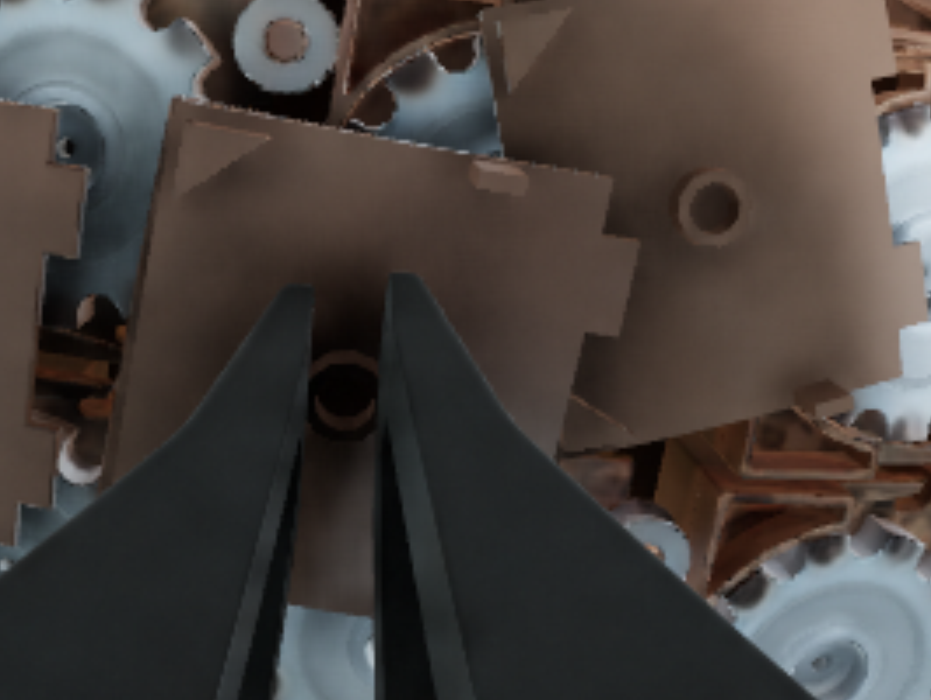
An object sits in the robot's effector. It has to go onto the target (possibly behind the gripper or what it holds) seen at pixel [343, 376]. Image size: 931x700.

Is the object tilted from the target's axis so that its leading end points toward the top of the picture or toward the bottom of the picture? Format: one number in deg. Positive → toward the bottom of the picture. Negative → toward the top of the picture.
-3.8

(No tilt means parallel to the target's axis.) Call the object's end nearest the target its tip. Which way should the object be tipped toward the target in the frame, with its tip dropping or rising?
dropping

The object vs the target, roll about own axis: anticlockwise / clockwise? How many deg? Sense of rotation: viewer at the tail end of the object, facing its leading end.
0.7 deg anticlockwise

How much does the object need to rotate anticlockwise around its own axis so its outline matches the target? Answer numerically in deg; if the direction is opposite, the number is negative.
-0.7

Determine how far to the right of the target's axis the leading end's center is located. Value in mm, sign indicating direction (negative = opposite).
2.9

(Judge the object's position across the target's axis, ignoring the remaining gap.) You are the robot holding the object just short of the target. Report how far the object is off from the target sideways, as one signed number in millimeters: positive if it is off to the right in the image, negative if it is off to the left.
+2.9 mm

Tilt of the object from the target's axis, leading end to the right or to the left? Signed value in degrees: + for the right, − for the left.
-1.7
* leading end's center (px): (367, 389)
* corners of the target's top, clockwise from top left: (168, 90), (616, 179), (508, 625), (85, 539)

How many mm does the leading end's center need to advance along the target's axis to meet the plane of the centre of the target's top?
Hard to tell from nearly end-on: probably 0 to 14 mm. A look from the side would help.
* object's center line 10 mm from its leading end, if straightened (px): (365, 414)
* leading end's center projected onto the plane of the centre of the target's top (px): (368, 377)
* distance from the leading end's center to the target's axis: 2.9 mm
